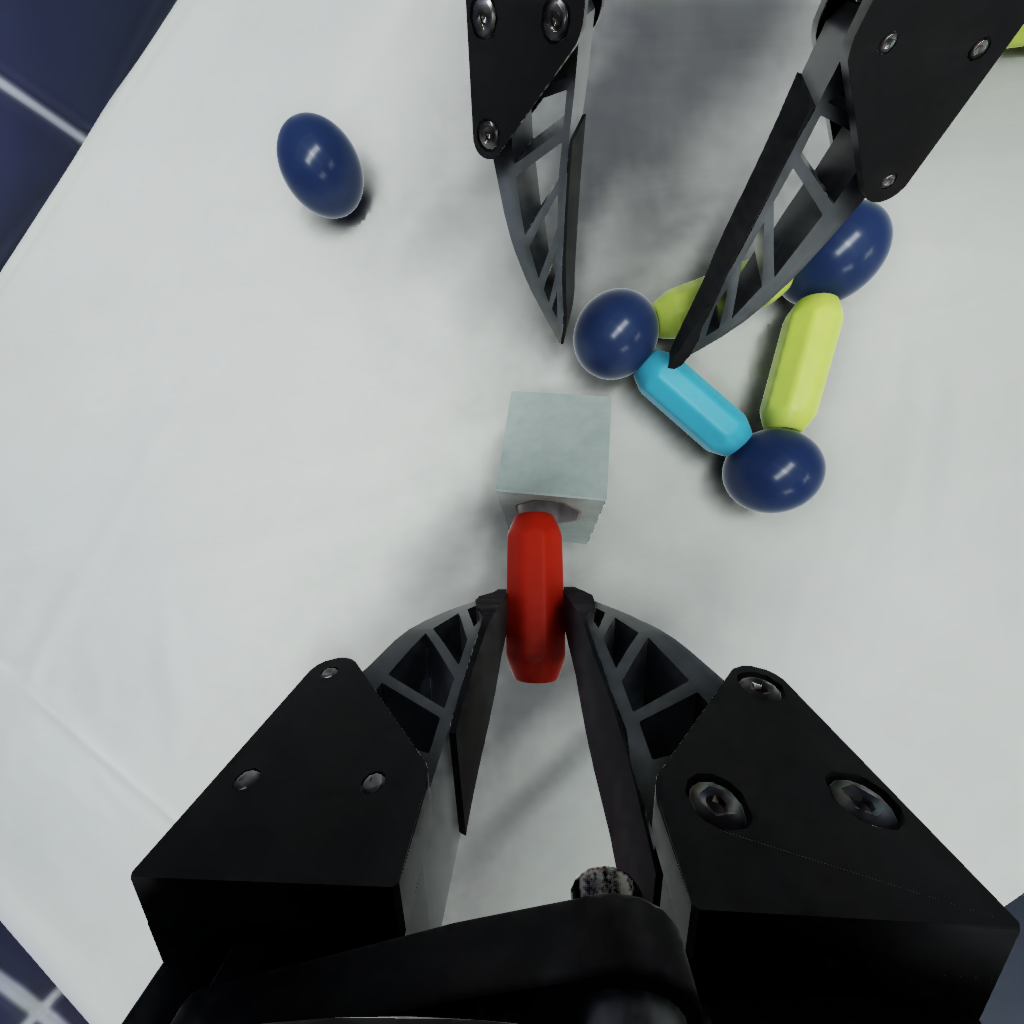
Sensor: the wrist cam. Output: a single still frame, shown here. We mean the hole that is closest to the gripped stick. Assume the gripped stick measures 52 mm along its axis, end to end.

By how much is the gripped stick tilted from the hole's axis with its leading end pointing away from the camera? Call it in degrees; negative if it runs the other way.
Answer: -5
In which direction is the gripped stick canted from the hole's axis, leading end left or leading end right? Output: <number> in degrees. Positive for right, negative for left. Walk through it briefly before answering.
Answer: Leading end at (534, 515)
50 mm back along its center line: (536, 672)
If it were straight, that would be at (516, 672)
The difference has a component of 20.0 px right
At about 3.3 px/mm, that's 20.0 / 3.3 = 6.1 mm
Its tail end leans asin(6.1 / 50) = 7° that way, so its leading end points left
Final answer: -7
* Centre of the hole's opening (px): (547, 512)
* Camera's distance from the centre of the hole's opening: 12.7 cm
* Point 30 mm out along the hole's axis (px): (538, 600)
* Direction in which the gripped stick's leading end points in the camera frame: [0.01, -0.97, 0.26]
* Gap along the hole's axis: 1.7 mm
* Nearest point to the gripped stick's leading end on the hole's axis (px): (547, 517)
